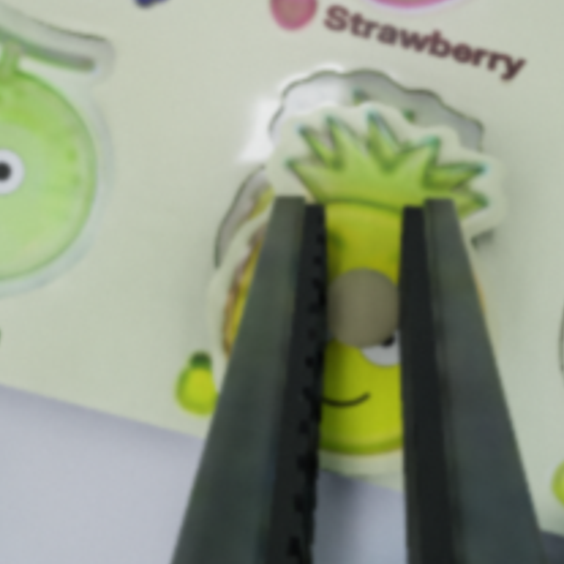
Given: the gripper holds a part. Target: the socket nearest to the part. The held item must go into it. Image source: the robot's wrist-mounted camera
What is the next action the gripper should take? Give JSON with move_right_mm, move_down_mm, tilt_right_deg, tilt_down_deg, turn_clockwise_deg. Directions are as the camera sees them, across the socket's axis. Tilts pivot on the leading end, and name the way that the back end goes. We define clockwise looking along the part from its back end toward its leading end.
{"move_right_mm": -0.5, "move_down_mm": -9.1, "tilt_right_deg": 0, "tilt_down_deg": -6, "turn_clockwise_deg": 0}
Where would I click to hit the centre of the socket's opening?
[356, 235]
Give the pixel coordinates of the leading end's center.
[360, 288]
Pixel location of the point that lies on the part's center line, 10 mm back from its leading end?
[360, 299]
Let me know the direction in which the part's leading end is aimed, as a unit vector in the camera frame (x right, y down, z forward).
[0.01, -0.09, 1.00]
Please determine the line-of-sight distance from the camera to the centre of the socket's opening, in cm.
13.4 cm
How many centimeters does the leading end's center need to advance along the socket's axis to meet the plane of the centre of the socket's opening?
Unclear from nearly end-on: about 0.7 to 2.2 cm. A side view would help.
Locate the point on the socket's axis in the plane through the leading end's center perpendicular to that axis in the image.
[357, 235]
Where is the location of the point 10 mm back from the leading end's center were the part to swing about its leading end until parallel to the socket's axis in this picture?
[360, 293]
